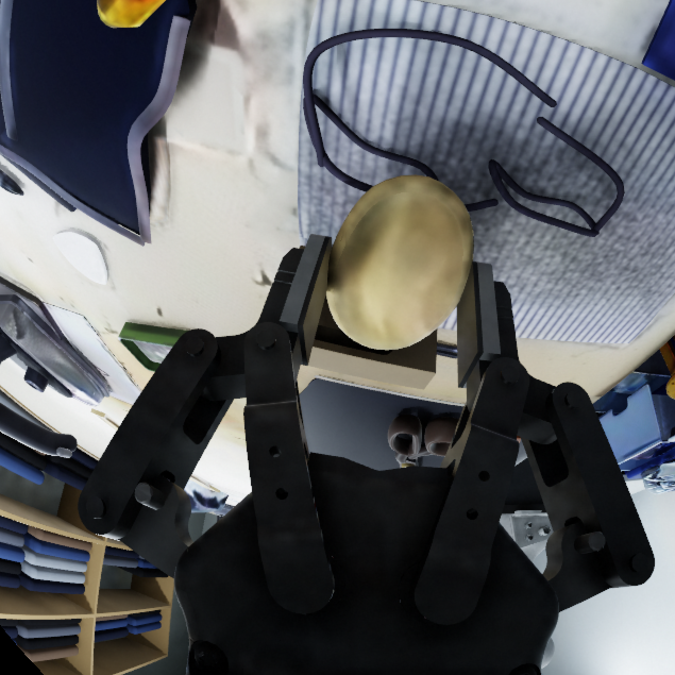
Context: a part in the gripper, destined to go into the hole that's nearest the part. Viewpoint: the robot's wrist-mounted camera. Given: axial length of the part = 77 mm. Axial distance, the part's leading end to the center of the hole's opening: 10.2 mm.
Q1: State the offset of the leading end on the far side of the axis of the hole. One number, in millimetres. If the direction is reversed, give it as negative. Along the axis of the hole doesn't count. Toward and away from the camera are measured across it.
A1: -5.3
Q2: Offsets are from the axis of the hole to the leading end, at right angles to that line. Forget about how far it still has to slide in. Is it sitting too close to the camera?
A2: Yes
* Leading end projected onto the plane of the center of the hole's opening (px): (368, 357)
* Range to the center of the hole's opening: 17.4 cm
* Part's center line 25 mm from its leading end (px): (386, 304)
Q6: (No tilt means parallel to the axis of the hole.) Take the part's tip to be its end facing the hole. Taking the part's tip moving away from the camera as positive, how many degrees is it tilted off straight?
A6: -8°
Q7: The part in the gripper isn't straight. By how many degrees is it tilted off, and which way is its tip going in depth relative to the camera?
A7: 8°, tip toward the camera
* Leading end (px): (372, 346)
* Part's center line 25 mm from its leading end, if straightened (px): (386, 312)
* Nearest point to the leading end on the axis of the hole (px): (353, 327)
